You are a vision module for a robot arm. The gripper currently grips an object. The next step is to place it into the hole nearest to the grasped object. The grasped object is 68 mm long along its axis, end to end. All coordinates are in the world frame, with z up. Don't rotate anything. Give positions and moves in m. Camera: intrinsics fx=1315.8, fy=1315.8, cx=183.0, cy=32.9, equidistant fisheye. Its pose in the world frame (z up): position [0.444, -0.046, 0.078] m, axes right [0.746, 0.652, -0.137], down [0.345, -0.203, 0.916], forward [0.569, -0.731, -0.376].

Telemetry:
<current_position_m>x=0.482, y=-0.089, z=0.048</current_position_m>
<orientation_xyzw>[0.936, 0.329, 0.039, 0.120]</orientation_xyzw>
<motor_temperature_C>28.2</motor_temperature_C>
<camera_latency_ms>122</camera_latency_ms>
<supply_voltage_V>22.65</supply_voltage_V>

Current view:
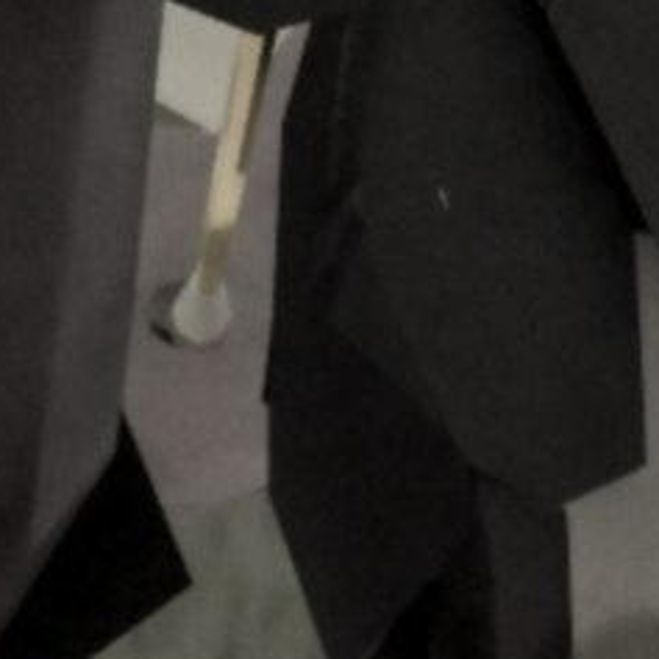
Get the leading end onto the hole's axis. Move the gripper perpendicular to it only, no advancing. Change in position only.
x=0.000, y=0.000, z=-0.005

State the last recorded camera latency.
122 ms
